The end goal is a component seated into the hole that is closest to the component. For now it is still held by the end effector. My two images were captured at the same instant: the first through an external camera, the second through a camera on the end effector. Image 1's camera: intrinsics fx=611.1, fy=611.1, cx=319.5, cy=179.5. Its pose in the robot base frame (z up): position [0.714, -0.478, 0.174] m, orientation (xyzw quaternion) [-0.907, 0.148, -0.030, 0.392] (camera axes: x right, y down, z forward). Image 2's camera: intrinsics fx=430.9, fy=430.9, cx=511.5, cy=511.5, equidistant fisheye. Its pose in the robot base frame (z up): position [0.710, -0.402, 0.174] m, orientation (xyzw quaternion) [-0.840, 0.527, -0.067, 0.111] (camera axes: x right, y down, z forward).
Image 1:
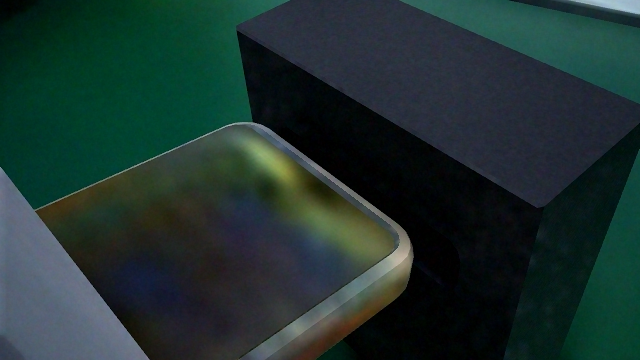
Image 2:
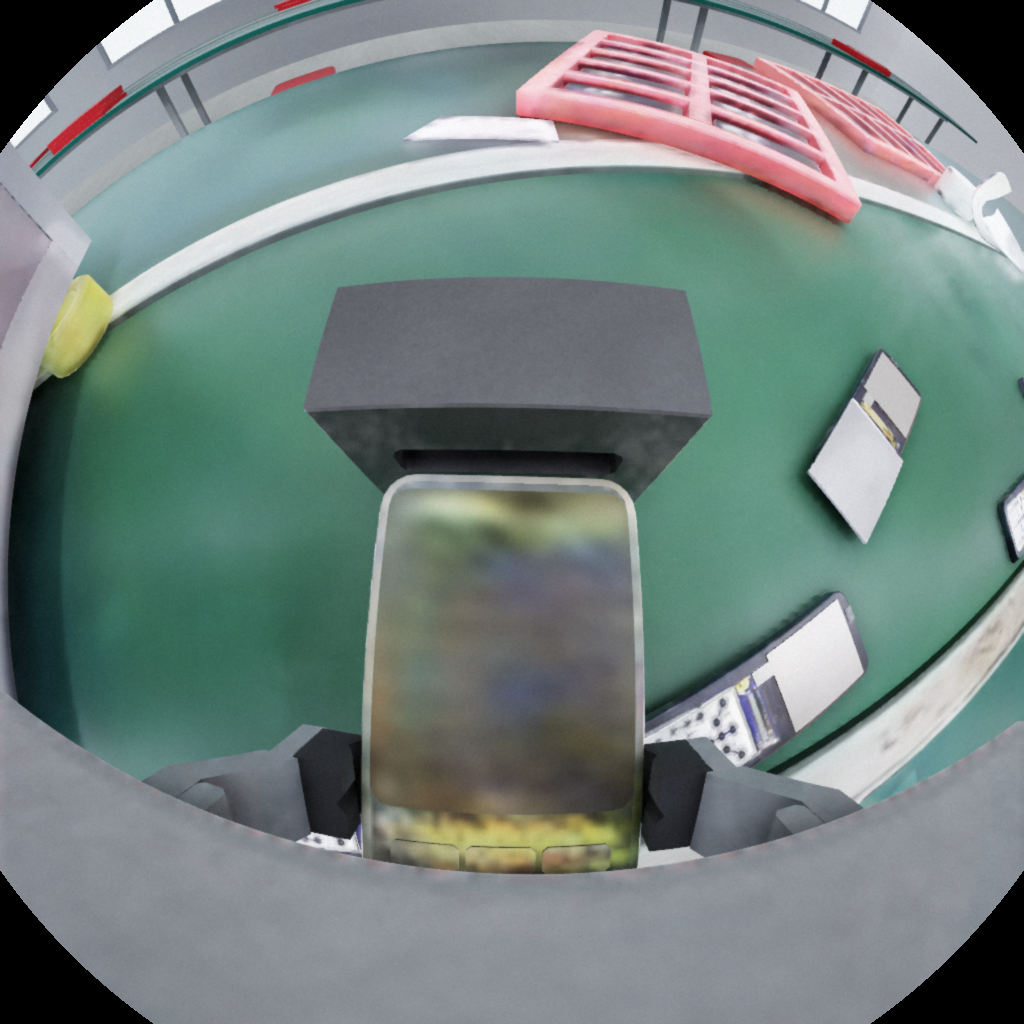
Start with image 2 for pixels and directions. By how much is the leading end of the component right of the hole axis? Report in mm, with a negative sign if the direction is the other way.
0.5
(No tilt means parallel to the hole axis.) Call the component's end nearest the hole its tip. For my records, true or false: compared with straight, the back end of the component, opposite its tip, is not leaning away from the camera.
True
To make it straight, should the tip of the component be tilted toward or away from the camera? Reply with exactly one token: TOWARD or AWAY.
TOWARD
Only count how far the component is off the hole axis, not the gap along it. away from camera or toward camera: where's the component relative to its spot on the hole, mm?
toward camera, 11.4 mm
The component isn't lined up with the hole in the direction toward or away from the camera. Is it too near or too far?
Too near
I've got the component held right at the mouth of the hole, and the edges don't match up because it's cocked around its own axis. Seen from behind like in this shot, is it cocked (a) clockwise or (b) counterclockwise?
a
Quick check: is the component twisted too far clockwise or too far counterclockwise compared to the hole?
clockwise
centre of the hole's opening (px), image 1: (360, 202)
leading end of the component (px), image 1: (330, 189)
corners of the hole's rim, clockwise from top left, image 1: (278, 121), (462, 248), (455, 295), (285, 167)
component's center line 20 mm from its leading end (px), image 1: (256, 231)
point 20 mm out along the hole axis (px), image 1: (295, 247)
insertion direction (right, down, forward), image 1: [0.75, -0.49, 0.45]
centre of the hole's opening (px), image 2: (507, 462)
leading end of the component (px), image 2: (508, 482)
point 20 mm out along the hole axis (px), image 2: (505, 537)
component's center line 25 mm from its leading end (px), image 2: (506, 591)
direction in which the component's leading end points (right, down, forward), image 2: [0.02, -0.93, 0.36]
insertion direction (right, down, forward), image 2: [0.02, -0.97, 0.26]
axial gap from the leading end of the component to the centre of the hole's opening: 9.5 mm
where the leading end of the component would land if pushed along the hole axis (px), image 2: (509, 444)
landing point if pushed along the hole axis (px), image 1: (361, 168)
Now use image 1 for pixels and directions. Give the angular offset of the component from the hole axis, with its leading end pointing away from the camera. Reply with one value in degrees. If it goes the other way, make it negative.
5
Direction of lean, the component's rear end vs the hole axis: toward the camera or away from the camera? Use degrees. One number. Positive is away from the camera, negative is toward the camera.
-5
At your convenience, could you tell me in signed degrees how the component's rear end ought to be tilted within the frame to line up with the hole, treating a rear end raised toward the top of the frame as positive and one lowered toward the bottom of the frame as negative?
-4°
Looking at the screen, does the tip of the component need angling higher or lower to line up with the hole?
Higher
